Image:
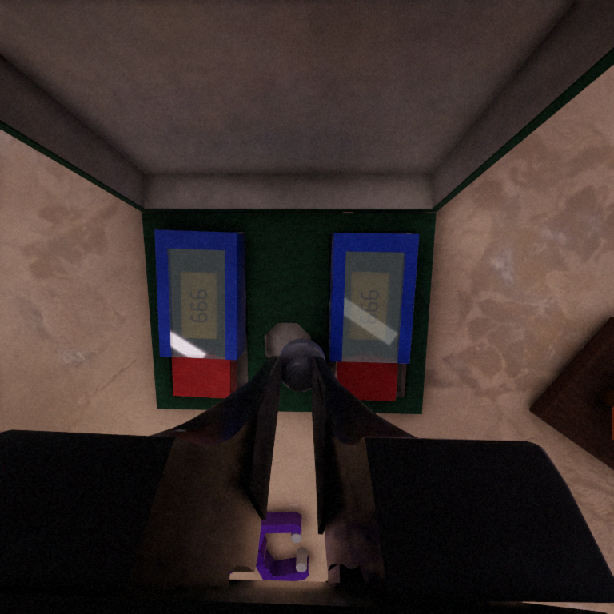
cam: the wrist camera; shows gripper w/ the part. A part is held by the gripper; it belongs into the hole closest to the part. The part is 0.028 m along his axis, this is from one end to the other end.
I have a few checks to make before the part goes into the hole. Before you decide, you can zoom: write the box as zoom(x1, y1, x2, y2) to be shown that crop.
zoom(220, 280, 360, 420)
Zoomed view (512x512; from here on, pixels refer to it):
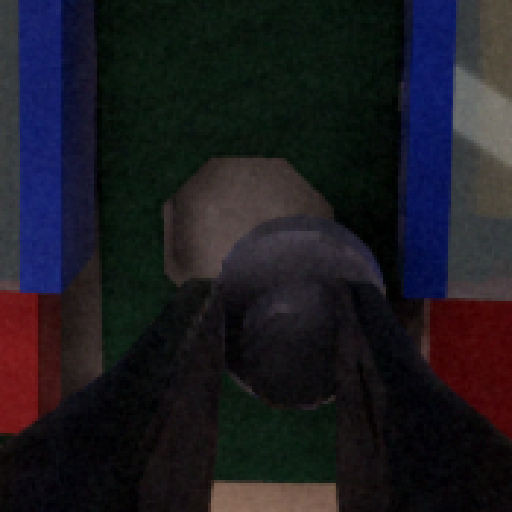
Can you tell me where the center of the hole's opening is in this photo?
[247, 242]
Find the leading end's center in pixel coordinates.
[300, 296]
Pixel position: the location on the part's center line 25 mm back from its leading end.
[294, 351]
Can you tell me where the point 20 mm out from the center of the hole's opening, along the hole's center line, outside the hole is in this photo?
[234, 279]
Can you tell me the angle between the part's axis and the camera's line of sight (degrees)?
17°
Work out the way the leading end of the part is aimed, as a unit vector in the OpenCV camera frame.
[0.01, -0.10, 0.99]
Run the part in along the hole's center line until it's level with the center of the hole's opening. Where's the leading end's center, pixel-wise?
[305, 260]
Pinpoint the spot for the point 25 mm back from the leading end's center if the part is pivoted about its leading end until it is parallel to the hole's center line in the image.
[291, 360]
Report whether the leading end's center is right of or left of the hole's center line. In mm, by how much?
right, 10 mm
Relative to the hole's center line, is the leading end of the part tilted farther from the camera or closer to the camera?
farther
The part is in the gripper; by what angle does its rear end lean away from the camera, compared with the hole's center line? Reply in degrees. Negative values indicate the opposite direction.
-3
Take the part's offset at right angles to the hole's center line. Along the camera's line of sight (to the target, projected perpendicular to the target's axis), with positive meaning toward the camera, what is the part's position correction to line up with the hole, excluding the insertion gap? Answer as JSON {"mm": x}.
{"mm": 1}
